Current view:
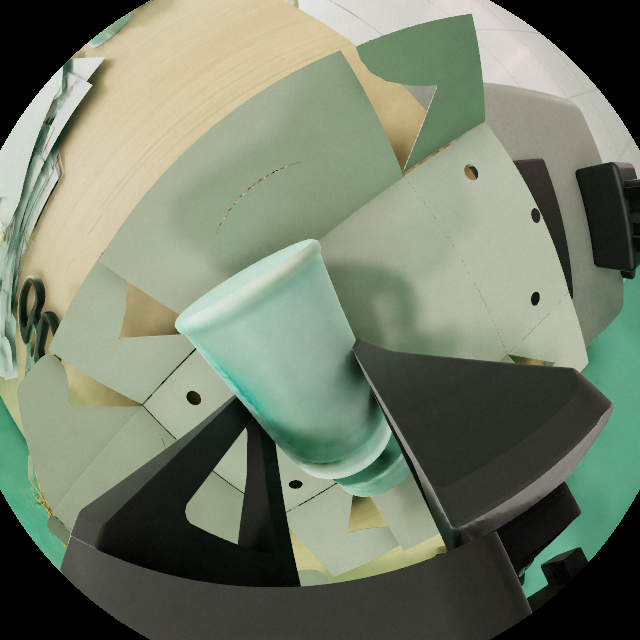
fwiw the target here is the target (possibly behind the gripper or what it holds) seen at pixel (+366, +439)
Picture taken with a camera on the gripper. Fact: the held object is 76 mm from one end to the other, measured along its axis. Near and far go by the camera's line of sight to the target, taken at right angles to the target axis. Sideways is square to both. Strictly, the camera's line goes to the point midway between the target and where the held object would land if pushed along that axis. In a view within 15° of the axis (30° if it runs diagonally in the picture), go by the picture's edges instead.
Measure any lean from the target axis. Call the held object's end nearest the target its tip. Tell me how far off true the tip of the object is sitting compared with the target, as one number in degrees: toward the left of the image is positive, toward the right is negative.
9°
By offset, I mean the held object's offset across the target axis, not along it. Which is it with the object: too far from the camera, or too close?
Too close to the camera, 2 mm.
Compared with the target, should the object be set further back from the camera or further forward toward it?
Further back
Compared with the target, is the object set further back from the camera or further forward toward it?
Further forward
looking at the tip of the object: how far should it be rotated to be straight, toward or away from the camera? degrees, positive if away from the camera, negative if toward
-14°
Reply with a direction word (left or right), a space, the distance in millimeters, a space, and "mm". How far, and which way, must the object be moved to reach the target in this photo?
right 6 mm
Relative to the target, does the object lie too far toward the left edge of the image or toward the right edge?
It lies too far toward the left edge.
